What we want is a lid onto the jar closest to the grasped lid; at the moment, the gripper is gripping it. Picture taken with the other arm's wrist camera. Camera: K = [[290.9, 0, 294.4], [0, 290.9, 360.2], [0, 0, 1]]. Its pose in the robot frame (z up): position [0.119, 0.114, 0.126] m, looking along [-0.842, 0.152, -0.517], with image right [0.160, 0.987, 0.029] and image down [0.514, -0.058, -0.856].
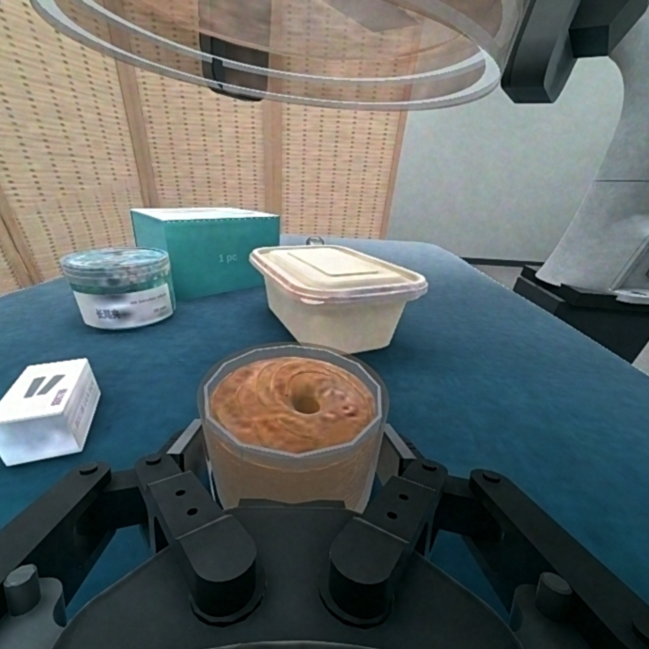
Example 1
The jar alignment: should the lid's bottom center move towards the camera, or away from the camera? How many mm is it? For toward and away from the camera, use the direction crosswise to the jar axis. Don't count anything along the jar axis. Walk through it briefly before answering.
Bottom at (282, 73), jar at (293, 386)
Gap along the axis ≈ 98.5 mm
Pushed straight on, it lands at (280, 414)
Its miss has a component of 27.5 px towards the camera
Scale that way ≈ 1.49 px/mm
Offset = 27.5 / 1.49 = 18.5 mm
Final answer: away, 18.5 mm
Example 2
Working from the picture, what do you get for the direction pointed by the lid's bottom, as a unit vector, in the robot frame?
[-0.08, -0.07, -0.99]
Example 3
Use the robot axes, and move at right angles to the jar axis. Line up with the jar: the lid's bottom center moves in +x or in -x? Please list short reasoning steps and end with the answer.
Move right ≈ 5.2 mm, along [0.15, 0.99, 0.00]
Move away from the camera ≈ 18.4 mm, along [-0.99, 0.15, 0.00]
x: 5.2 × 0.15 + 18.4 × -0.99 = -17.4 mm
Final answer: -x
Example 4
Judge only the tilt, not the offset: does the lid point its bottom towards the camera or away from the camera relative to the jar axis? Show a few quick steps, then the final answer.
If it were straight, the lid would be seen about 103° from end-on
It's seen about 99° from end-on
Its top leans 103 - 99 = 4° towards the camera, so its bottom points away from the camera
Final answer: away
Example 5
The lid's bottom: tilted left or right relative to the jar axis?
left
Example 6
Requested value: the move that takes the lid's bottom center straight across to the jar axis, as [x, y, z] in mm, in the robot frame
[-17.4, 7.9, 0.0]
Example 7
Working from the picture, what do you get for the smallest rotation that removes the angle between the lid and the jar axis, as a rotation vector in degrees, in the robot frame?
[4, -5, 0]
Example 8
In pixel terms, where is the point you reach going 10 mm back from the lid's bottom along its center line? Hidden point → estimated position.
(286, 5)
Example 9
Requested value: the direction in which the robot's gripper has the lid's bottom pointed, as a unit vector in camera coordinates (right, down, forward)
[-0.11, 0.81, 0.57]
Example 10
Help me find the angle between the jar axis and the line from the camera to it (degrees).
54°
